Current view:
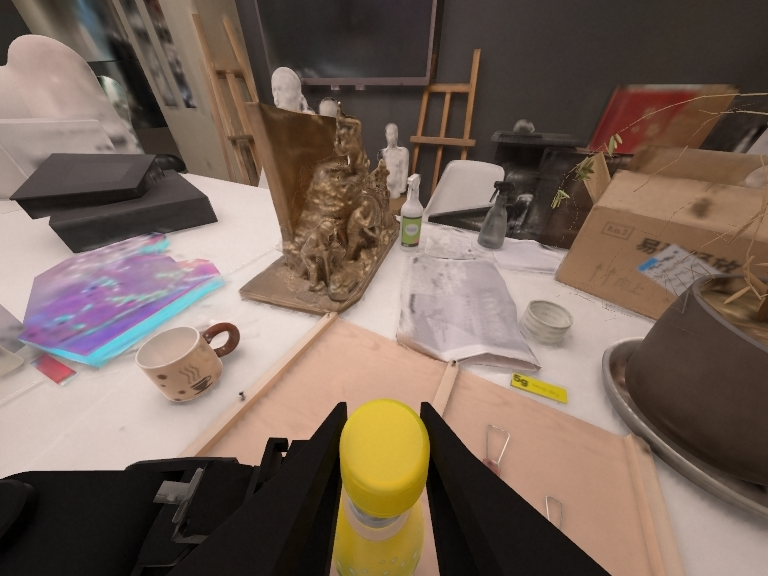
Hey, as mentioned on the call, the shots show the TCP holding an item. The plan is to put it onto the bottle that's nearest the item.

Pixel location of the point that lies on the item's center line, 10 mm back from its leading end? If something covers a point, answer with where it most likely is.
[384, 449]
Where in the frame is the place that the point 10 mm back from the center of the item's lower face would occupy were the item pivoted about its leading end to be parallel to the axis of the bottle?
[384, 452]
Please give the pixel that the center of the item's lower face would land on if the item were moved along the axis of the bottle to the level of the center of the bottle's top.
[383, 480]
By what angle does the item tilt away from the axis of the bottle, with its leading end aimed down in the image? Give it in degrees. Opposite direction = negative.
6.3
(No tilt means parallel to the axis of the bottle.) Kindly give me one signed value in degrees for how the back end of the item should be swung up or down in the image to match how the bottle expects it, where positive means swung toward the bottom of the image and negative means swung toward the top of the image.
+6.3°
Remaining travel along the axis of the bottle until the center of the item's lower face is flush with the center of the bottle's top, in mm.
Can't tell exactly when looking along the axis: about 16 to 31 mm. A look from the side would help.
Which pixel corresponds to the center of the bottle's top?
[377, 480]
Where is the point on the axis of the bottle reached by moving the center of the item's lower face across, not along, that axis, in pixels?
[377, 462]
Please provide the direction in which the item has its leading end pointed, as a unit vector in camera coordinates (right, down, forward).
[-0.01, 0.85, 0.53]
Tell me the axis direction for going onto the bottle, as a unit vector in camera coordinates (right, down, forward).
[-0.01, 0.79, 0.62]
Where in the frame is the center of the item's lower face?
[384, 462]
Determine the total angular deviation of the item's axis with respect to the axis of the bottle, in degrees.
6.3°
